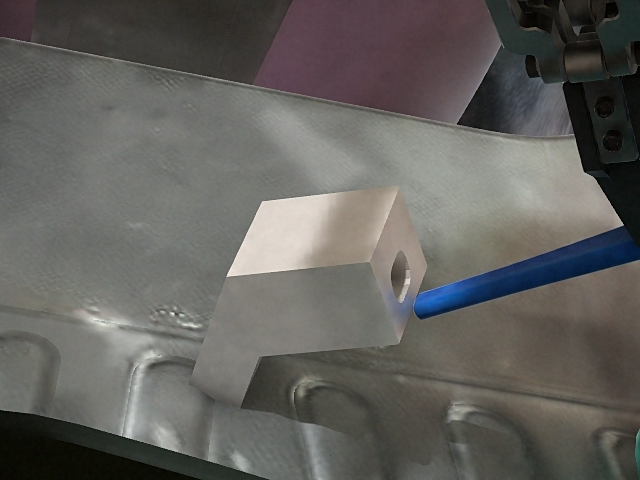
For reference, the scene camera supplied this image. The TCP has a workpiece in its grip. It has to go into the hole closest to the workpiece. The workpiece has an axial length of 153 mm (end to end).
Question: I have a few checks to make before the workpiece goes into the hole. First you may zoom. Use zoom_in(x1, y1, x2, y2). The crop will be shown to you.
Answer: zoom_in(370, 210, 540, 380)
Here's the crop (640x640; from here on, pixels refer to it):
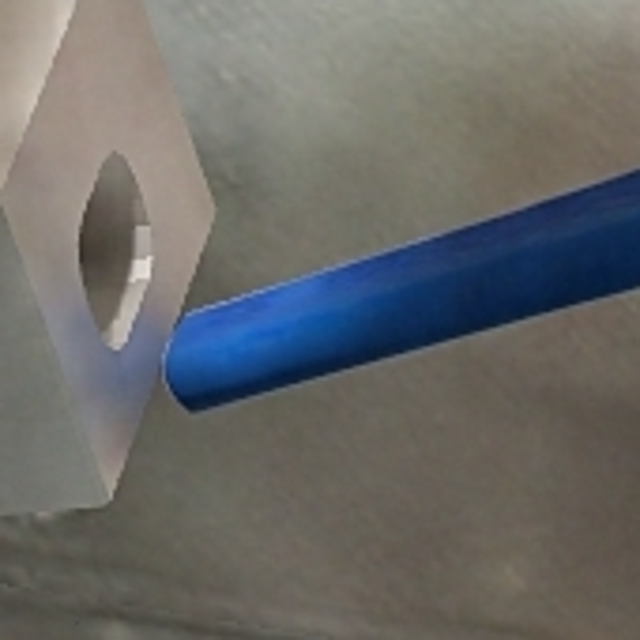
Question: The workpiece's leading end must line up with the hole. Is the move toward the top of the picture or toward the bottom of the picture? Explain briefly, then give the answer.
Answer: Leading end at (175, 369), hole at (115, 249)
Gap along the axis ≈ 0.6 mm
Pushed straight in, it lands at (167, 370)
Its miss has a component of 124.9 px toward the bottom of the picture
Scale that way ≈ 13.28 px/mm
Offset = 124.9 / 13.28 = 9.4 mm
=> Up
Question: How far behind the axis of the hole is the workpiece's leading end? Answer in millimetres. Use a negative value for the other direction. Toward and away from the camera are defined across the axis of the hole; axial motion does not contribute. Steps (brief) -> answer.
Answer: Leading end at (175, 369), hole at (115, 249)
Gap along the axis ≈ 0.6 mm
Pushed straight in, it lands at (167, 370)
Its miss has a component of 39.8 px away from the viewer
Scale that way ≈ 4.68 px/mm
Offset = 39.8 / 4.68 = 8.5 mm
=> 8.5
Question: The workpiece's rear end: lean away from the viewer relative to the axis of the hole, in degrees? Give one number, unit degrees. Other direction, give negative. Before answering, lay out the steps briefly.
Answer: If it were straight, the workpiece would be seen about 70° from end-on
It's seen about 64° from end-on
Its rear end leans 70 - 64 = 6° toward the viewer, so its leading end points away from the viewer
=> -6
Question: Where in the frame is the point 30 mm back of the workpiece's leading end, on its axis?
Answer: (523, 261)
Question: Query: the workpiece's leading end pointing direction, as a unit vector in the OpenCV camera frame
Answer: [-0.84, 0.28, 0.47]
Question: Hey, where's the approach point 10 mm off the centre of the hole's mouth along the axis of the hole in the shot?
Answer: (240, 237)
